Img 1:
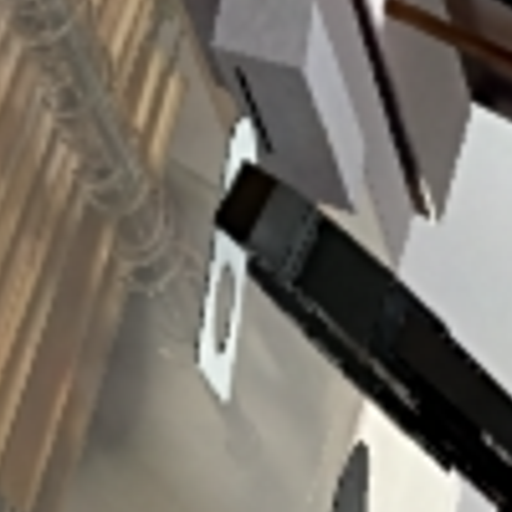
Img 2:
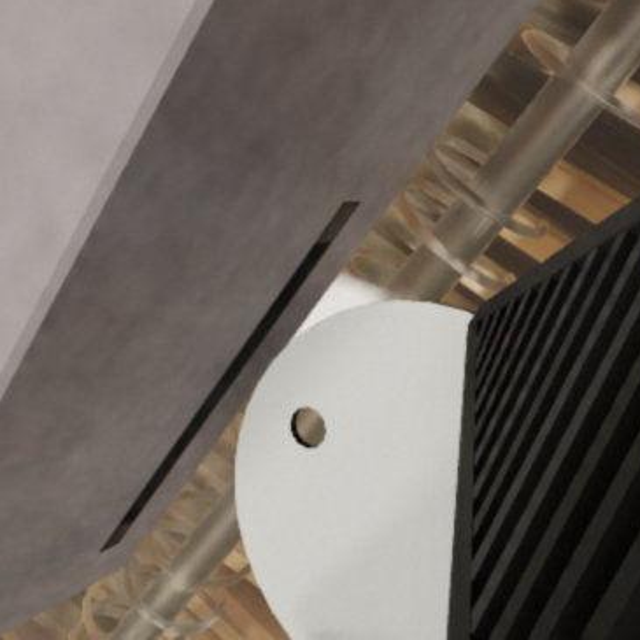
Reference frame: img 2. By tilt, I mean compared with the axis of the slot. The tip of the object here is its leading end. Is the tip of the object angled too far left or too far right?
Too far left

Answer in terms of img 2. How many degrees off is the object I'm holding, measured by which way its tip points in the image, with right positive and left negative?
-6.3°

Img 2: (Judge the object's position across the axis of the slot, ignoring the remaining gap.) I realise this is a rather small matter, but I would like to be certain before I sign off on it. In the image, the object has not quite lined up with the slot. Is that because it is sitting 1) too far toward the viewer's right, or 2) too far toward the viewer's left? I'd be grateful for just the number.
1

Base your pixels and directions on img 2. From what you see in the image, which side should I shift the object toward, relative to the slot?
The left

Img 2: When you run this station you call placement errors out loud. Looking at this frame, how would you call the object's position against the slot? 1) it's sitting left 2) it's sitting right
2

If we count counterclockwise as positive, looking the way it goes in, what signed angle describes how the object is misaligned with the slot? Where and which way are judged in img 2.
-2.1°

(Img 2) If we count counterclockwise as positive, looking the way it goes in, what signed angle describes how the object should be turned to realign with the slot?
2.1°

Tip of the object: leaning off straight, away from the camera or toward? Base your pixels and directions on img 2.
Away

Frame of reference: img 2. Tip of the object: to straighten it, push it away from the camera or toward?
Toward
